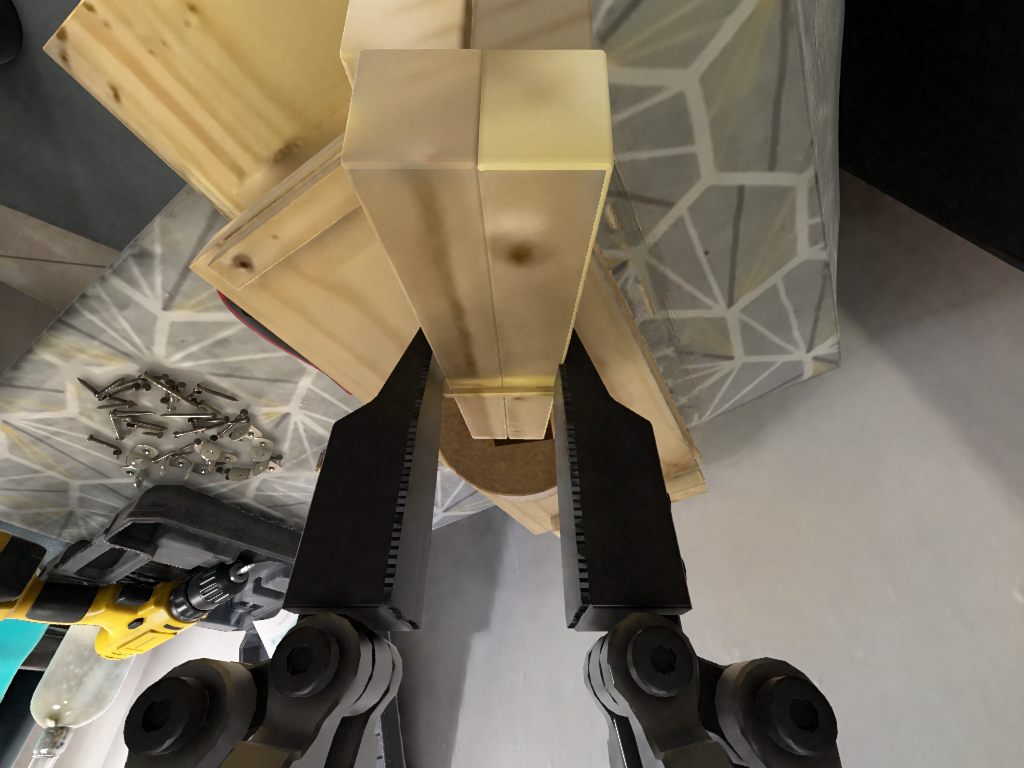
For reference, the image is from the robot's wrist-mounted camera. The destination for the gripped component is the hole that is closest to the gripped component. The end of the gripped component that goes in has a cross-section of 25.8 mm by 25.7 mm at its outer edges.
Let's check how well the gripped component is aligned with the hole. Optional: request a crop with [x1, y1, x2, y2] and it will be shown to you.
[370, 250, 630, 510]
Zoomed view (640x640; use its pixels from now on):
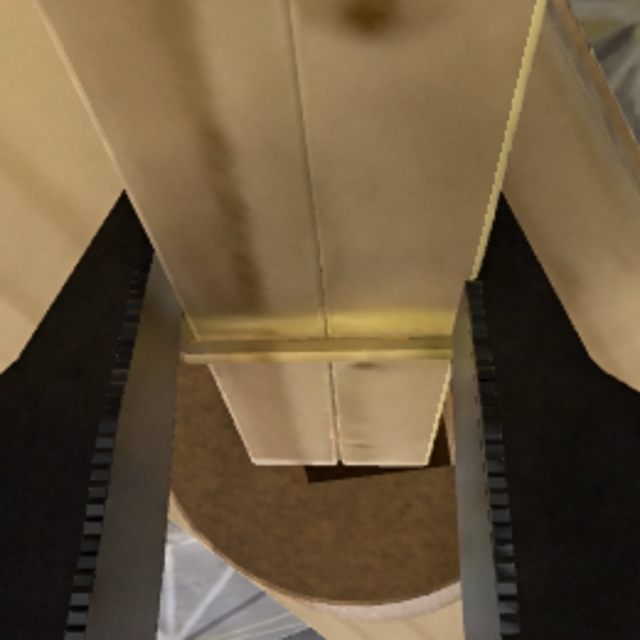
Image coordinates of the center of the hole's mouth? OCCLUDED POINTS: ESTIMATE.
(357, 385)
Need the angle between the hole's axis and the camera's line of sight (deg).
15
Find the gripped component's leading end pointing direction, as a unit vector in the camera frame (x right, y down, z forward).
[0.01, 0.32, 0.95]
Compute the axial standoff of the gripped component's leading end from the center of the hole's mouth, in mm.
15.6
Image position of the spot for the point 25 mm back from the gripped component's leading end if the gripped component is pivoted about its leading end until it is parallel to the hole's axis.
(312, 314)
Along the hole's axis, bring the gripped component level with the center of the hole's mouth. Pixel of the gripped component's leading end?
(342, 400)
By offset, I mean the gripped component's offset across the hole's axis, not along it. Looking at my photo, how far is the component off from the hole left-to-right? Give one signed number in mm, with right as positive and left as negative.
-2.7 mm
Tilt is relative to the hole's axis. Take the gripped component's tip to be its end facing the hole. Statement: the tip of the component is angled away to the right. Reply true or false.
false
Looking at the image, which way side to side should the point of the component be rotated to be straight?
Right
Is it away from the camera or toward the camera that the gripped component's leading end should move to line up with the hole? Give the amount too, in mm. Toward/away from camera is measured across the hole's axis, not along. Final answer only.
1.5 mm away
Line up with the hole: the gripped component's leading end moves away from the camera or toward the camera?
away
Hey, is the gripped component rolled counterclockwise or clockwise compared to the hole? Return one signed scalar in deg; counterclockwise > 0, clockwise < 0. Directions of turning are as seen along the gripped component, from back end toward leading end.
-7
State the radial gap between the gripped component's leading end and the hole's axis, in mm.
3.1
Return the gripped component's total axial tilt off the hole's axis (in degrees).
4
